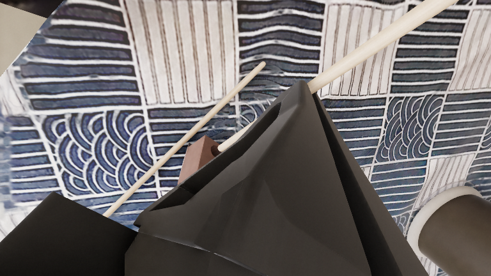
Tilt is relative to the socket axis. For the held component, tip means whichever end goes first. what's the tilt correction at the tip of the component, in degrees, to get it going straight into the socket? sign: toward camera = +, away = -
+16°
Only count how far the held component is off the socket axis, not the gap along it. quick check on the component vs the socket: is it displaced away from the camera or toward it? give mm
toward the camera, 3.9 mm
